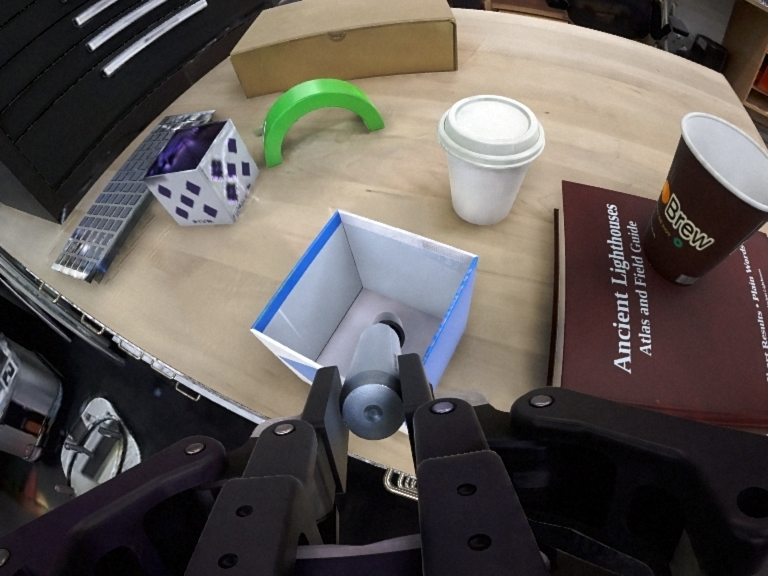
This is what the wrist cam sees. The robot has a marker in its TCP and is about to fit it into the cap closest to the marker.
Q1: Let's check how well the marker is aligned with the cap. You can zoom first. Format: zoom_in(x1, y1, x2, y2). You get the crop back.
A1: zoom_in(330, 300, 430, 400)
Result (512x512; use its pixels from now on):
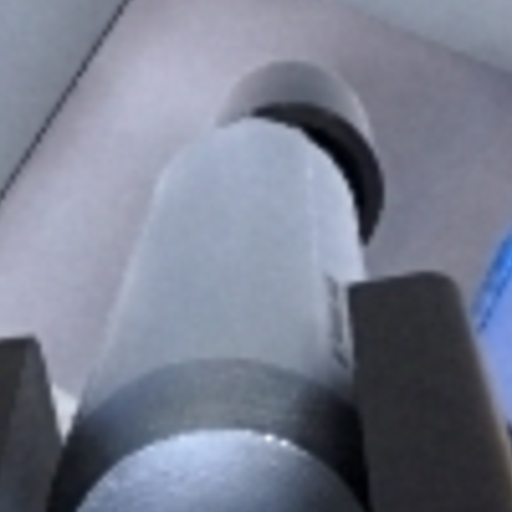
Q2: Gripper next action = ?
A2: Tilt the marker's rear end 3.4° toward the bottom of the picture, pivoting on its leading end. Shift the marker 3.9 mm to the right and 3.2 mm toward the bottom of the picture. Then guide it straight in.
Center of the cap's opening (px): (291,195)
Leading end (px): (257,185)
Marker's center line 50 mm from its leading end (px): (247,292)
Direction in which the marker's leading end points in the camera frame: [0.01, -0.06, 1.00]
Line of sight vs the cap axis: 14.8°
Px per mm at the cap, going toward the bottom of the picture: 8.1
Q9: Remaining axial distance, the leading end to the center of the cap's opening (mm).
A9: Can't tell exactly from nearly end-on: probably 4 to 27 mm. A look from the side would settle it.
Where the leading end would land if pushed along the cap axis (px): (258,169)
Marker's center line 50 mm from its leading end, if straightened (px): (251,324)
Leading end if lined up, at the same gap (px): (291,212)
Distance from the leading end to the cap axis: 5.0 mm
